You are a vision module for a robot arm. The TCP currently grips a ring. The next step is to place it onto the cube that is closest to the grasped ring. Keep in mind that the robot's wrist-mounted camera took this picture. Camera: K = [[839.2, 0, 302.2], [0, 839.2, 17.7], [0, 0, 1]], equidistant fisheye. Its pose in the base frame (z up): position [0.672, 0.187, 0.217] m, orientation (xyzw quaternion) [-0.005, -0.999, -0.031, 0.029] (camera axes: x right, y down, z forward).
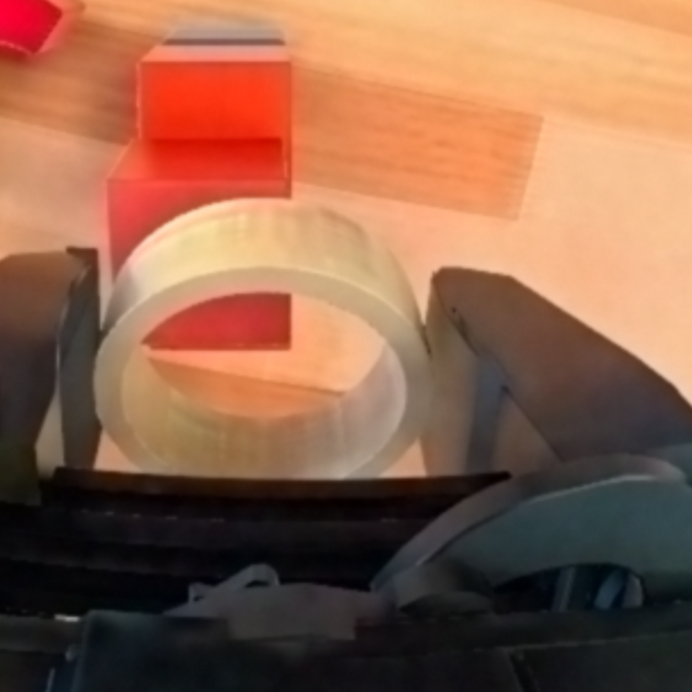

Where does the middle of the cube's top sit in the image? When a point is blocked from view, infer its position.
[198, 267]

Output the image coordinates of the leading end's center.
[262, 328]

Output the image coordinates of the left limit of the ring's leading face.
[109, 316]

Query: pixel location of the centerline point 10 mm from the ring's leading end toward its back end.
[263, 377]

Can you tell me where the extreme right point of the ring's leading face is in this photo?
[413, 334]

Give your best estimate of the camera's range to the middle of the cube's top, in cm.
13.7 cm

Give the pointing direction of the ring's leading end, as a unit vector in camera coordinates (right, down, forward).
[-0.05, -0.30, 0.95]

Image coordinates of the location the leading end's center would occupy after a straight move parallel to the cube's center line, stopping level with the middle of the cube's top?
[260, 264]

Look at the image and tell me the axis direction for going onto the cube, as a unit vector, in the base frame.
[0.00, 0.00, -1.00]

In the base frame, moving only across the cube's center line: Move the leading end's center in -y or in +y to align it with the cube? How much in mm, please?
0.3 mm +y

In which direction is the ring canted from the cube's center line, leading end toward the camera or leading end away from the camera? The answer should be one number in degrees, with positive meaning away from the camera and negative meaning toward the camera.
-14

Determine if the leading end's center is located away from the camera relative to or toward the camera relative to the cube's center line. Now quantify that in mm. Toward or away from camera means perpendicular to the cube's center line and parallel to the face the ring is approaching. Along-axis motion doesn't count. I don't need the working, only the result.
1.3 mm toward

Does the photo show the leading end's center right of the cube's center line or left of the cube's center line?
Right

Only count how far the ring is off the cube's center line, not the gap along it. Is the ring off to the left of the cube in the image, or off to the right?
It's off to the right.

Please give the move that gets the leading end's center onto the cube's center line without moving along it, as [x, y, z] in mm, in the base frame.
[9.9, 0.3, 0.0]

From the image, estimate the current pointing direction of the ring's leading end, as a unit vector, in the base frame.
[-0.01, -0.24, -0.97]

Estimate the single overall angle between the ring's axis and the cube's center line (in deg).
14
